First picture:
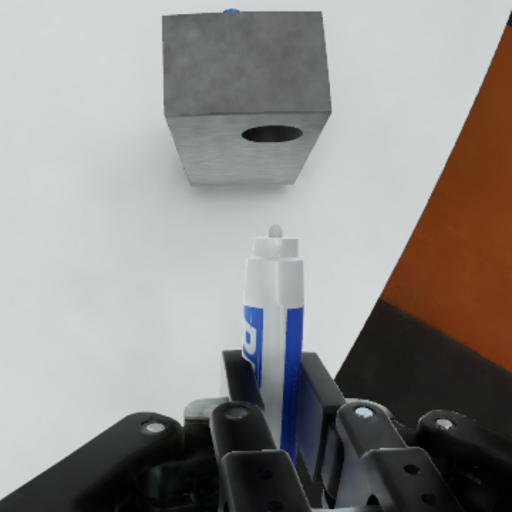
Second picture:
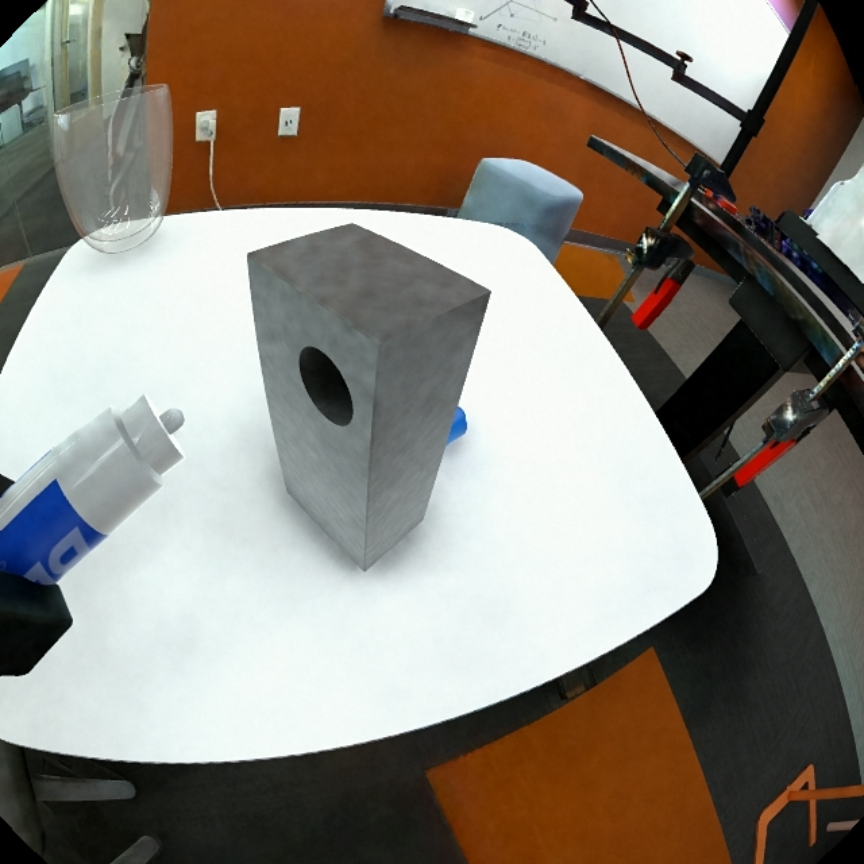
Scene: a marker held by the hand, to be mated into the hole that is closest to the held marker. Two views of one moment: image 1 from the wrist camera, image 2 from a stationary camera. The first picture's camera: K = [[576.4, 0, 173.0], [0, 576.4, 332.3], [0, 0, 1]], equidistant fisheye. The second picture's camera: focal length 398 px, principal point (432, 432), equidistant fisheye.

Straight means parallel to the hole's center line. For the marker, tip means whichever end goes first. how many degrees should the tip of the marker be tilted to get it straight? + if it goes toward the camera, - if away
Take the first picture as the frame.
-8°
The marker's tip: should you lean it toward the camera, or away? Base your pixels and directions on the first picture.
away
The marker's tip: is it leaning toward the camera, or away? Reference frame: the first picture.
toward
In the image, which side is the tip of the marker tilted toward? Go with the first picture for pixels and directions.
Right
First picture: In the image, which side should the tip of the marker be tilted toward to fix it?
Left
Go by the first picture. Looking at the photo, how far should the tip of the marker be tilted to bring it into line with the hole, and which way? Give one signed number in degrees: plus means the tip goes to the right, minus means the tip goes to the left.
-3°
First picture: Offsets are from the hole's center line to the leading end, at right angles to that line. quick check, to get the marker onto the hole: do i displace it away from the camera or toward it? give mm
away from the camera, 12 mm
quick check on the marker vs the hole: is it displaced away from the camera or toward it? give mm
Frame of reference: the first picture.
toward the camera, 12 mm
